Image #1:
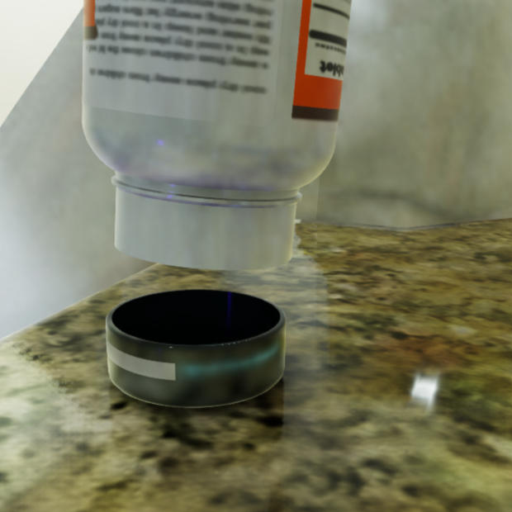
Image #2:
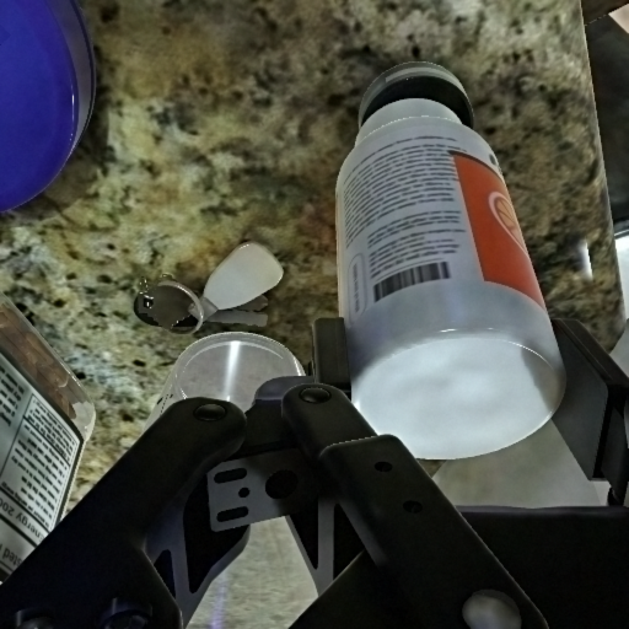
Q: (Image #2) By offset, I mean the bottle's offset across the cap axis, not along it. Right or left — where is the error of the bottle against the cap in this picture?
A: Left

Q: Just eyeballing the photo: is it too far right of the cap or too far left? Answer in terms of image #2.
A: It's too far left.

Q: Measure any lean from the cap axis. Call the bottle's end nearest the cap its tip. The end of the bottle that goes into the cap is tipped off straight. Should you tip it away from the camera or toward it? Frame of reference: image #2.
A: away

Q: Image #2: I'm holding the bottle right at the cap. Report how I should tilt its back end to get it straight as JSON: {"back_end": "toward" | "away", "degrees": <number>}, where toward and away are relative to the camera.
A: {"back_end": "toward", "degrees": 4}

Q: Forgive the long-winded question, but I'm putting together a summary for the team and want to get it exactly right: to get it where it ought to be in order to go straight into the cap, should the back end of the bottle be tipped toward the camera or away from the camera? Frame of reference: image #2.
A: Toward

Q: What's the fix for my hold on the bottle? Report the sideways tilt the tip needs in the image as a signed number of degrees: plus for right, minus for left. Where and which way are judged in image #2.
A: -2°

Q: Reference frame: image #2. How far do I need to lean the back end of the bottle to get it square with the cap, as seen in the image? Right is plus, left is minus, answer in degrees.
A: 2°

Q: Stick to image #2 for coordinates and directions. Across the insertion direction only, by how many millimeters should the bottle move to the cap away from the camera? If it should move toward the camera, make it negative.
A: +3.2 mm
